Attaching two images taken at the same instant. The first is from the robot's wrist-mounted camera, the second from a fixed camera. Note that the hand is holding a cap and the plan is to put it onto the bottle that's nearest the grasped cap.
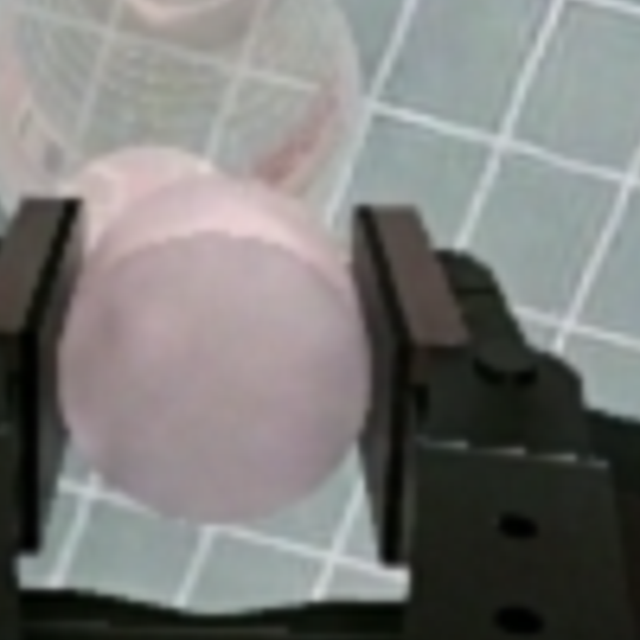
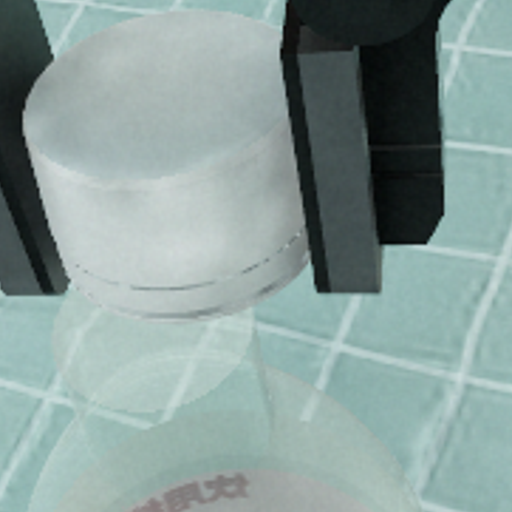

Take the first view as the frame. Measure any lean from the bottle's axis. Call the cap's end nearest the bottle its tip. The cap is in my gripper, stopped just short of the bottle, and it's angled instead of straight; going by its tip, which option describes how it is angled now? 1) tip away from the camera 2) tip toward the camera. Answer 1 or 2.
1

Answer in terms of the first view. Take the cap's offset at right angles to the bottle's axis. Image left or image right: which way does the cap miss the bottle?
Image right
